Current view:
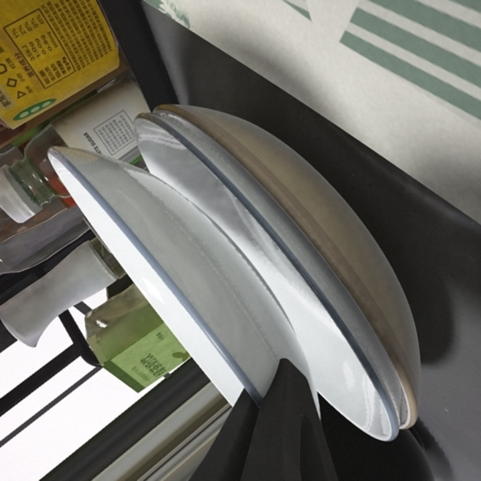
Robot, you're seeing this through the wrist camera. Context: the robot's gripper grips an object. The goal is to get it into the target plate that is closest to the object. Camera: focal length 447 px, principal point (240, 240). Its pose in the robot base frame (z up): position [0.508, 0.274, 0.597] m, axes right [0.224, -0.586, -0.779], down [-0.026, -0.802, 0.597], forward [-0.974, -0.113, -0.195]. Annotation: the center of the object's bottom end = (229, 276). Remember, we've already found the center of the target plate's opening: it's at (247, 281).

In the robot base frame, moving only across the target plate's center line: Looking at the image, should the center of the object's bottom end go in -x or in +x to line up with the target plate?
-x

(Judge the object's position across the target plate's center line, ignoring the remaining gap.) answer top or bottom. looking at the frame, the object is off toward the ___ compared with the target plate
top

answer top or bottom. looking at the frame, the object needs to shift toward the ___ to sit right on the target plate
bottom

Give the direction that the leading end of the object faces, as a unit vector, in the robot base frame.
[-0.08, 0.00, -1.00]

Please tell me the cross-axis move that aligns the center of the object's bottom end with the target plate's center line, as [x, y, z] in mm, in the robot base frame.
[-31.4, -13.5, 0.0]

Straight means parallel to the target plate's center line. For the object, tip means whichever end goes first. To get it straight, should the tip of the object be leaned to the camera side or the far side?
Lean it 5° to the camera side.

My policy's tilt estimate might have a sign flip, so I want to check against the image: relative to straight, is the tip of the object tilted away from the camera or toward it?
The tip is tilted away from the camera.

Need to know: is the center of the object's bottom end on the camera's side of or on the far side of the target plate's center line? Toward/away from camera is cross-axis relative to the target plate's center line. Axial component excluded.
Camera's side

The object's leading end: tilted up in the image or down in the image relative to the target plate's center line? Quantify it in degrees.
Up, 1°
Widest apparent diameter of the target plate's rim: 394 px
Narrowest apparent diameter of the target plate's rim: 65 px
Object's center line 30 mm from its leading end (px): (175, 319)
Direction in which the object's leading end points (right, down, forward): [0.76, -0.59, 0.28]
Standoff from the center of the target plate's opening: 10.1 mm
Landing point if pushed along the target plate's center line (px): (246, 262)
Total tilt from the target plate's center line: 5°
